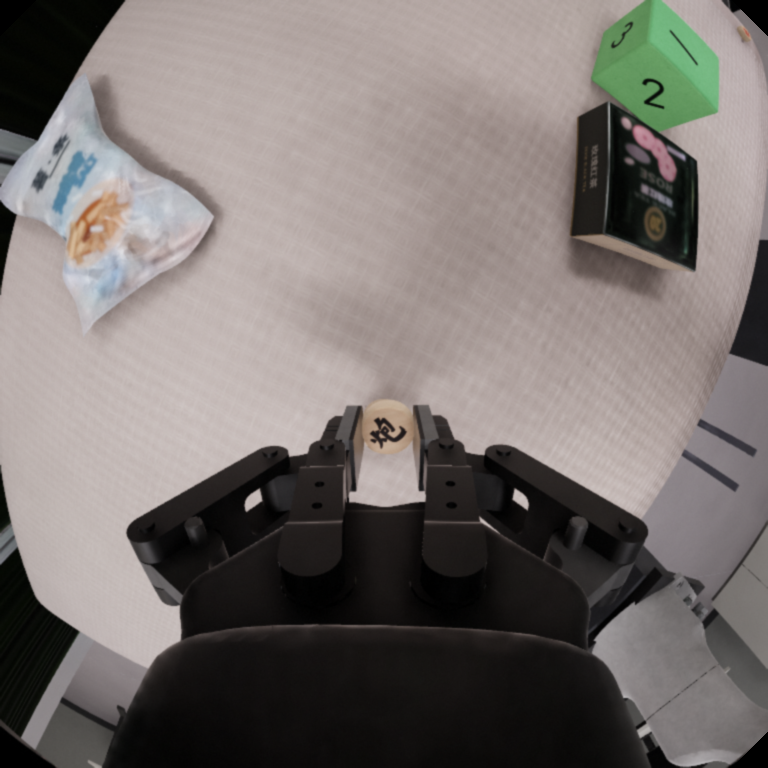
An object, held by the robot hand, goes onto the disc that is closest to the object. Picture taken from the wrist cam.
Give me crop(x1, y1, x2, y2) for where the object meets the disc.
crop(300, 340, 470, 510)
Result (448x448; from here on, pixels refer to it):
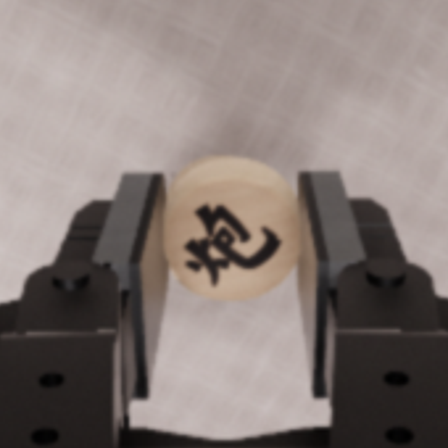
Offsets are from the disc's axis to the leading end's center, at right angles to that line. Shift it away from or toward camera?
Away
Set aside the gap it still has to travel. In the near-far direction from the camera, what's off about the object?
It's too near the camera.
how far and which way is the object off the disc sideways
2.8 mm right
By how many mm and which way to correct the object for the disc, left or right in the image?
2.8 mm left
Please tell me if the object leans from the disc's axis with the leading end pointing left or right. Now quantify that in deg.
Right, 6°
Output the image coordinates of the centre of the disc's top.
[225, 250]
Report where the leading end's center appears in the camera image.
[233, 216]
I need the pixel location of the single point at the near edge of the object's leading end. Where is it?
[219, 155]
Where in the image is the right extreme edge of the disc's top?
[283, 237]
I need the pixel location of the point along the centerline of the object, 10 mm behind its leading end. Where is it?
[232, 240]
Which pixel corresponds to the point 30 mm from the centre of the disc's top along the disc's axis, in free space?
[241, 324]
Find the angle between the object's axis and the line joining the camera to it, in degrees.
23°
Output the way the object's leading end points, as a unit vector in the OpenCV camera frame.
[0.02, -0.30, 0.95]
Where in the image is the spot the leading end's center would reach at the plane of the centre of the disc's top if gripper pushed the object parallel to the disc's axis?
[225, 187]
